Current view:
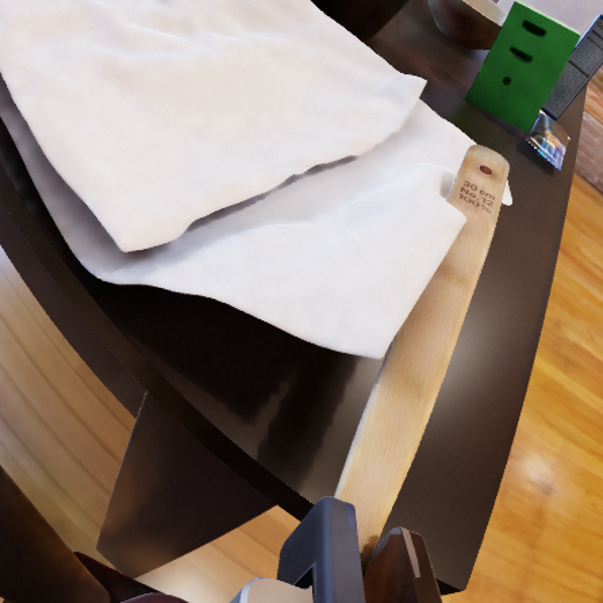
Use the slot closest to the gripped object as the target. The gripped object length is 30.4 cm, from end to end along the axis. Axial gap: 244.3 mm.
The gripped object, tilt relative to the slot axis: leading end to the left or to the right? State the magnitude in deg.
right, 2 degrees
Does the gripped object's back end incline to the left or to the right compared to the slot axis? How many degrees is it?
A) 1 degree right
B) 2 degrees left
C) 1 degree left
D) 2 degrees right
B
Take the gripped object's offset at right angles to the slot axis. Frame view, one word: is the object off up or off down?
down
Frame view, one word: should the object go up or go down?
up
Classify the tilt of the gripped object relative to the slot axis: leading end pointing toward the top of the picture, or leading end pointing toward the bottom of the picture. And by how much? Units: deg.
up, 6 degrees
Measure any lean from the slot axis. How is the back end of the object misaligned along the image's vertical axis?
Tilted down
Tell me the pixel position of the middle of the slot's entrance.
[520, 55]
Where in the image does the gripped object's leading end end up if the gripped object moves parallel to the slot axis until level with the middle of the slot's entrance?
[518, 60]
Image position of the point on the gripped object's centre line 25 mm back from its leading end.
[480, 180]
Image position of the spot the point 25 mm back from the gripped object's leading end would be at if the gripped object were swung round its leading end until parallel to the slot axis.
[482, 175]
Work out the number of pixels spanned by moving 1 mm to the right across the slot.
1.0
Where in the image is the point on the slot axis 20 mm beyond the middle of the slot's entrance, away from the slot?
[518, 59]
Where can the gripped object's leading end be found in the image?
[488, 154]
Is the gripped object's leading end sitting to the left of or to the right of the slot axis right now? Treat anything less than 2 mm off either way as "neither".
neither
